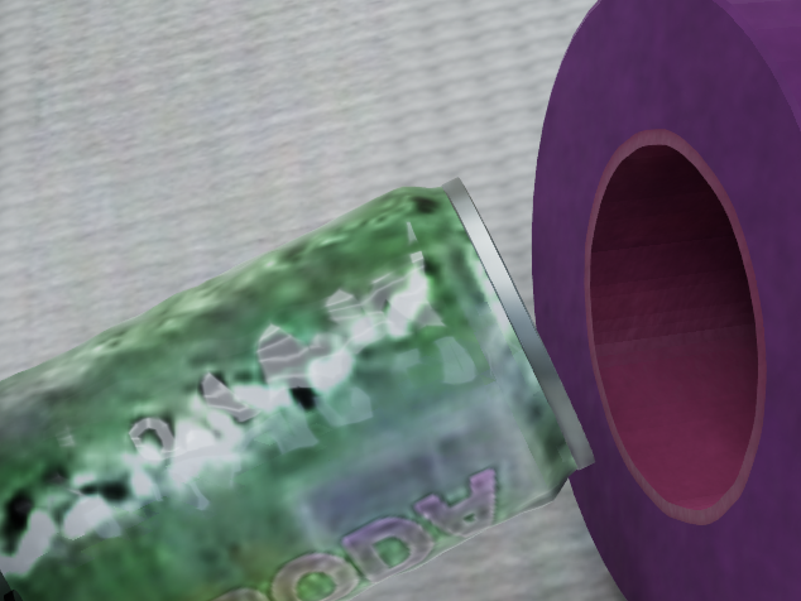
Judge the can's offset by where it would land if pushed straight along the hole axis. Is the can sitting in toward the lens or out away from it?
in

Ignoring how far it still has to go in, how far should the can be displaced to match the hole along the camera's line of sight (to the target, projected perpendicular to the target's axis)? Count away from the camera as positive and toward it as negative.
+2 mm

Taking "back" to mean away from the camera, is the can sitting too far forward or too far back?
too far forward

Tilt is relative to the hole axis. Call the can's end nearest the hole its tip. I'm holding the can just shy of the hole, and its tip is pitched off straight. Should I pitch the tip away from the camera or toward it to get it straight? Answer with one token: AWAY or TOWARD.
AWAY

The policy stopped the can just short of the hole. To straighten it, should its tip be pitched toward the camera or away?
Its tip should be pitched away from the camera.

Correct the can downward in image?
Yes

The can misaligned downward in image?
No

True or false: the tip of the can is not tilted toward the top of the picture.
False
